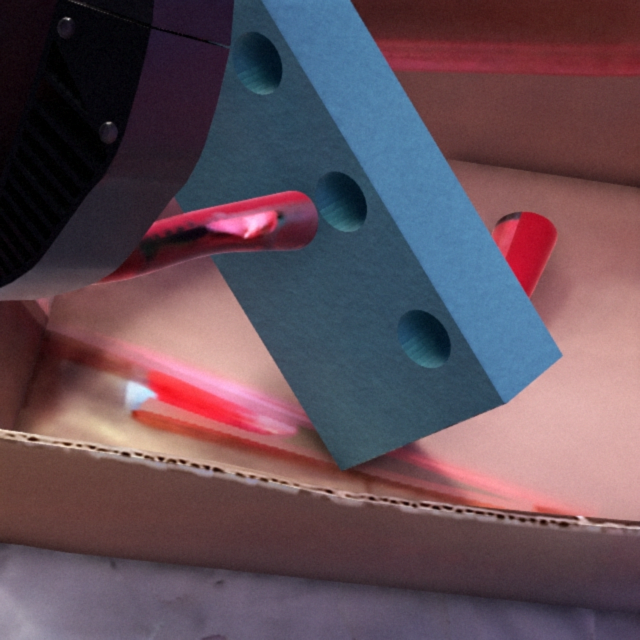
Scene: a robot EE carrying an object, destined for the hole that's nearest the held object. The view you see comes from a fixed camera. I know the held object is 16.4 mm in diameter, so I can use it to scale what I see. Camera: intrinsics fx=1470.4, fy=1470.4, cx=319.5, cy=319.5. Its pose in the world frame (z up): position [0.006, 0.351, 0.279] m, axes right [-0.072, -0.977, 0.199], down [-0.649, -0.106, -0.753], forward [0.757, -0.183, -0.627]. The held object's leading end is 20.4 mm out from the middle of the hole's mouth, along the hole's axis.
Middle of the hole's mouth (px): (340, 201)
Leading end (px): (293, 220)
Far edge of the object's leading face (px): (269, 232)
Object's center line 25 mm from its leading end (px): (246, 226)
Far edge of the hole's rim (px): (320, 213)
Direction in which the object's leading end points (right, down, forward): [0.46, -0.12, 0.88]
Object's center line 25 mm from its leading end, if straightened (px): (233, 255)
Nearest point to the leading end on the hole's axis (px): (295, 228)
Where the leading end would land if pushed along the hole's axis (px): (338, 194)

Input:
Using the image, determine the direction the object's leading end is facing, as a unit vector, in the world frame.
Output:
[0.71, -0.60, -0.37]

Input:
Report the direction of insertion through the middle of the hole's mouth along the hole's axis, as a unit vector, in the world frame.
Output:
[0.73, -0.68, 0.00]

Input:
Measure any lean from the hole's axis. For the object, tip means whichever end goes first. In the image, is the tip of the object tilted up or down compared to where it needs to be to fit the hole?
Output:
down

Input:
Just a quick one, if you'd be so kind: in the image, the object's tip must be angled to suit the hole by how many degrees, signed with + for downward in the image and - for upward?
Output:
-11°

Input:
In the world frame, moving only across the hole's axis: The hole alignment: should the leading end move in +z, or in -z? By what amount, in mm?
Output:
1.6 mm -z

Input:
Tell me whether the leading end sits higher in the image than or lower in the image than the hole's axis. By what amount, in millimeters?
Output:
2.1 mm higher

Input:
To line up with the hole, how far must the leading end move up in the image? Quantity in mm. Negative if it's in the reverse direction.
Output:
-2.1

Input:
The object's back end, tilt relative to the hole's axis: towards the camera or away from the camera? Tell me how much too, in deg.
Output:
19° towards

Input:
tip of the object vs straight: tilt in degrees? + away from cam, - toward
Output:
+19°
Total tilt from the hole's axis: 22°
